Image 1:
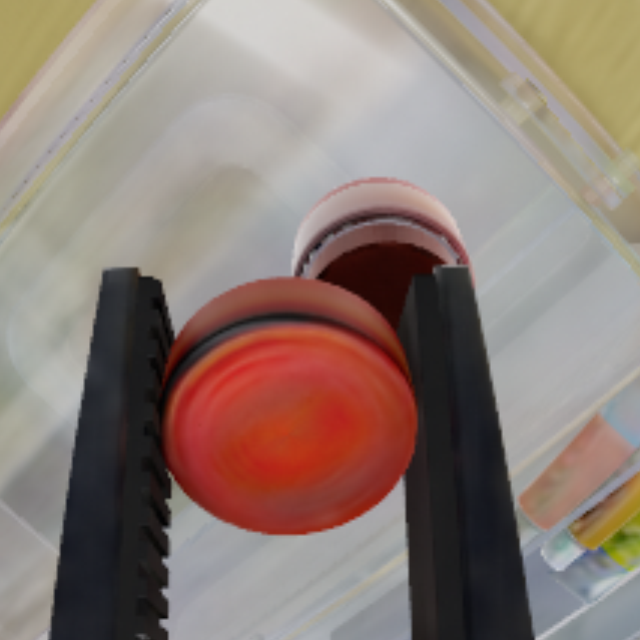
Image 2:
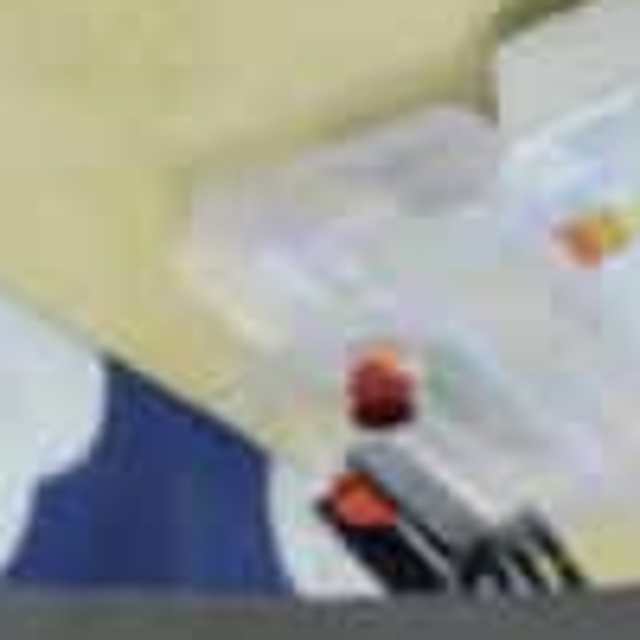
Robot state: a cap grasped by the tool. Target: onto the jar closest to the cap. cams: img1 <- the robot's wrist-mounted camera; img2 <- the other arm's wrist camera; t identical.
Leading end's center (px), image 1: [286, 389]
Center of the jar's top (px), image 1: [387, 321]
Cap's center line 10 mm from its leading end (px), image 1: [287, 428]
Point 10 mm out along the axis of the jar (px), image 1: [391, 349]
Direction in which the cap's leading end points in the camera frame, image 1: [-0.02, -0.45, 0.89]
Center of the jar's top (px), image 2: [383, 414]
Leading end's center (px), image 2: [371, 482]
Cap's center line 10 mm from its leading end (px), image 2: [373, 502]
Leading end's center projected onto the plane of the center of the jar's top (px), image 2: [368, 432]
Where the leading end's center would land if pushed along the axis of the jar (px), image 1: [294, 311]
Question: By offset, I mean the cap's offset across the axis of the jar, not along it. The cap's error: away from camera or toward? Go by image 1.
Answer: Toward the camera.
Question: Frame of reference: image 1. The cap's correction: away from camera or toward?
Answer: Away from the camera.
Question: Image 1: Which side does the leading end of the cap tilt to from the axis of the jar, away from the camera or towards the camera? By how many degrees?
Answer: 0°
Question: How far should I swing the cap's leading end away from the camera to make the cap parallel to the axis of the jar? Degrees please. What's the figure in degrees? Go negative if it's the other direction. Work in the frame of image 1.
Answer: 0
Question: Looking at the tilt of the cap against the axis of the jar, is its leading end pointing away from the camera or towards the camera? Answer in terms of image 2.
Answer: Away
